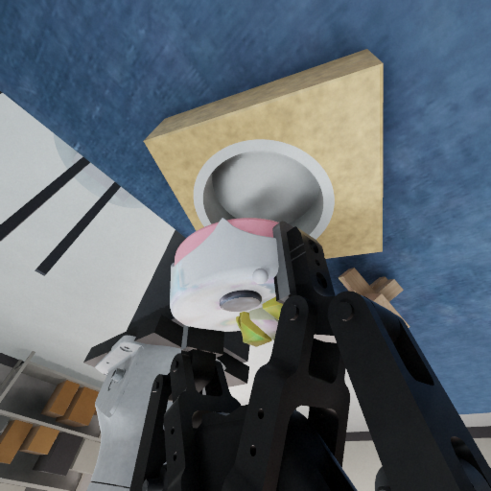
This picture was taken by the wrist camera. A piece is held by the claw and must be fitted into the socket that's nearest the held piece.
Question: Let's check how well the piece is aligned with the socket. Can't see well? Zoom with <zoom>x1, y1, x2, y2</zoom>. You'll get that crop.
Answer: <zoom>50, 100, 350, 400</zoom>
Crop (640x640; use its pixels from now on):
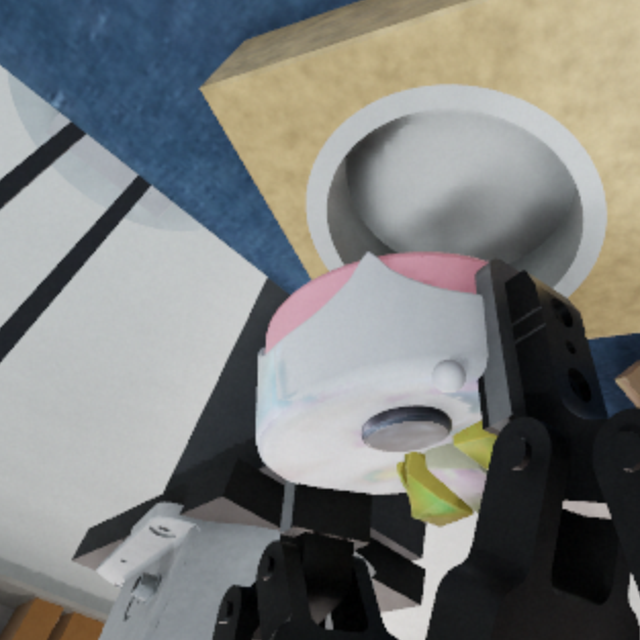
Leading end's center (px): [404, 334]
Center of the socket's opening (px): [451, 231]
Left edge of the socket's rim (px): [326, 209]
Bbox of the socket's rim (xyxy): [326, 109, 582, 321]
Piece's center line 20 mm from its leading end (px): [413, 407]
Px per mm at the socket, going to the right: 3.5
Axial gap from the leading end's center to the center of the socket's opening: 33.2 mm
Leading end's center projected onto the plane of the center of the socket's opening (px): [420, 253]
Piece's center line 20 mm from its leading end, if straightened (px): [391, 397]
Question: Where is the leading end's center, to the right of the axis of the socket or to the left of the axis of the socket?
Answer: Left
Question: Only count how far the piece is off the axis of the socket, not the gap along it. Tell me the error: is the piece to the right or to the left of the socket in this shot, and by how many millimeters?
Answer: To the left, 7.7 millimeters
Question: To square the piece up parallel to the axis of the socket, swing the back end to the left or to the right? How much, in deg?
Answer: 16 degrees left
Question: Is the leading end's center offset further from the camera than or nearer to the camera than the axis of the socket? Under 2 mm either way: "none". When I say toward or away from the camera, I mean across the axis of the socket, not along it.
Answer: Further
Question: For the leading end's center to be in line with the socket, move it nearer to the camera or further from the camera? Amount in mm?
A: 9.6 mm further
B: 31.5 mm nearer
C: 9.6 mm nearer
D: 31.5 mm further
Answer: C
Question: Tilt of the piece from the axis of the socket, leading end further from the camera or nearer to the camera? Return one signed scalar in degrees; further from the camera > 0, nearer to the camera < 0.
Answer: -10
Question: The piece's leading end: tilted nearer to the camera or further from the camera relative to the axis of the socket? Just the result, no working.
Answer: Nearer
